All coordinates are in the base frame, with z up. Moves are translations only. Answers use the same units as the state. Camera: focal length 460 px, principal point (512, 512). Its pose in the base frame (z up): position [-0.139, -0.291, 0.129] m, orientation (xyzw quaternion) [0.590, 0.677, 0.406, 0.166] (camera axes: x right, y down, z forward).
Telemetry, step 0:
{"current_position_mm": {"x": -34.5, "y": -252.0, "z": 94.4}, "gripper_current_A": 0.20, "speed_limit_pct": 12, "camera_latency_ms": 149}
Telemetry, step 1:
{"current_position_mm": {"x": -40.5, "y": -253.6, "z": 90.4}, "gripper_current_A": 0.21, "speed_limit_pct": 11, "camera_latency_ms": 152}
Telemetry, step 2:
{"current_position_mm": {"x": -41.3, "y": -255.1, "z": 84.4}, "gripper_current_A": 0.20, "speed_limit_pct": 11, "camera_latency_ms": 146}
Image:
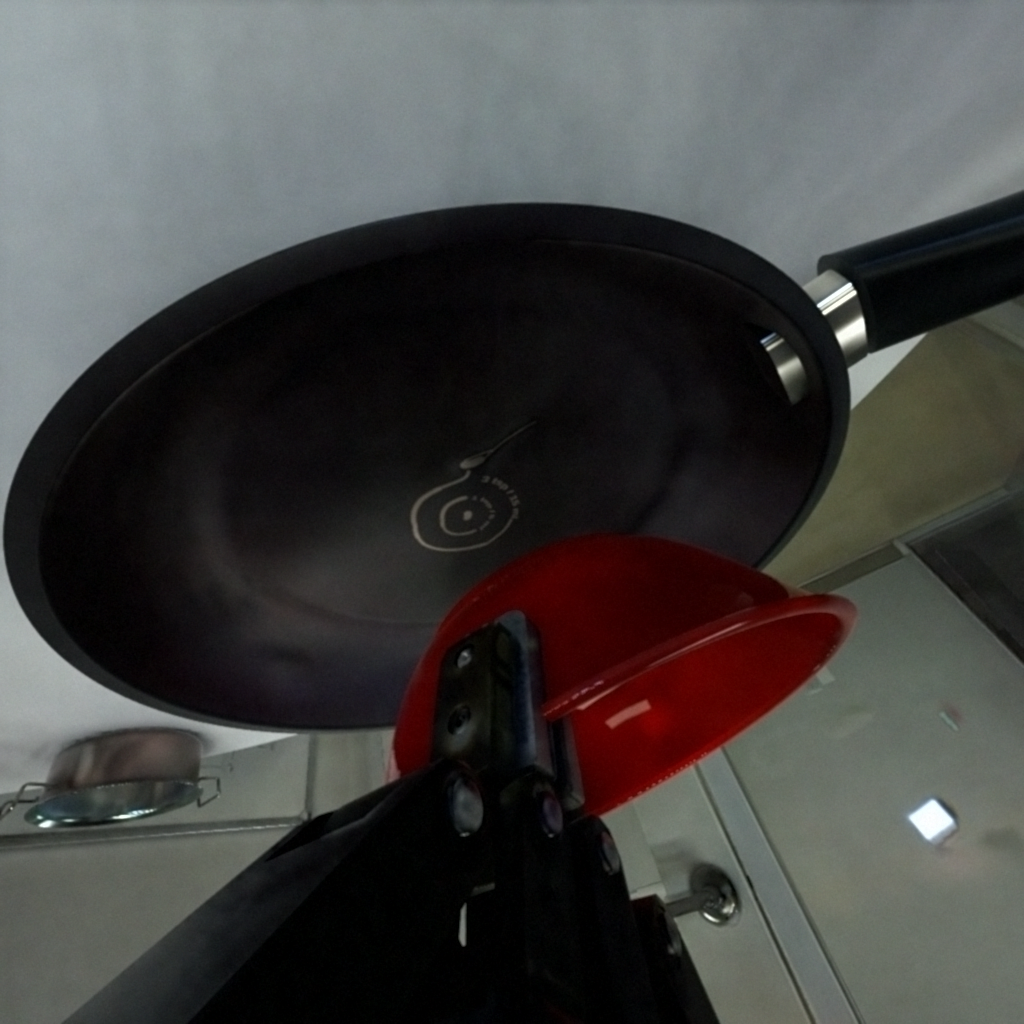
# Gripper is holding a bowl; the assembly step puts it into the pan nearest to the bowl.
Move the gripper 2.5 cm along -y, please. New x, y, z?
{"x": -41.3, "y": -280.1, "z": 84.4}

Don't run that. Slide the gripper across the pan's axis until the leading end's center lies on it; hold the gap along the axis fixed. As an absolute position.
{"x": -17.2, "y": -264.4, "z": 84.4}

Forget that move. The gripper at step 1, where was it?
{"x": -40.5, "y": -253.6, "z": 90.4}
